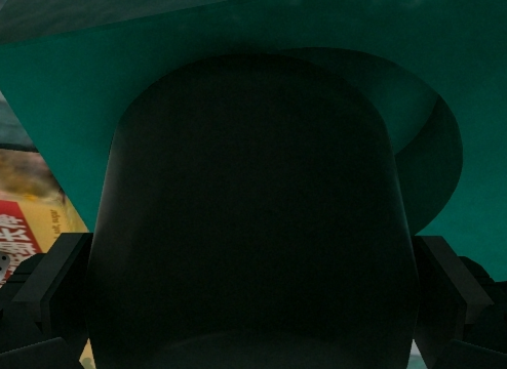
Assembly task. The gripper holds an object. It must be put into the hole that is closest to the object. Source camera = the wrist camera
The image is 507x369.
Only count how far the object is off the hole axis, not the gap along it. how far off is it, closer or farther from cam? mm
closer, 2 mm

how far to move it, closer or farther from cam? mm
farther, 2 mm

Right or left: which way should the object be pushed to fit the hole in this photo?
It should be pushed to the right.

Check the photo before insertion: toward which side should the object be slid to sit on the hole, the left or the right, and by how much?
The right, 16 mm

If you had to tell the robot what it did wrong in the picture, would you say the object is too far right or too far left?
I'd say it's too far left.

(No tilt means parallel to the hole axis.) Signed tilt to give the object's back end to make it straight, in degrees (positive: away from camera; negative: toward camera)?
+5°

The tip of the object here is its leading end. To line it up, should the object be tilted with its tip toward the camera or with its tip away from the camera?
Tilt it 5° with its tip toward the camera.

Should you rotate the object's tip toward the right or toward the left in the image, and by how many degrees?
Toward the right, 3°

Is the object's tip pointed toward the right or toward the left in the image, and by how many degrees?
Toward the left, 3°

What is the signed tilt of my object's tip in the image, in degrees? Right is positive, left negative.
-3°
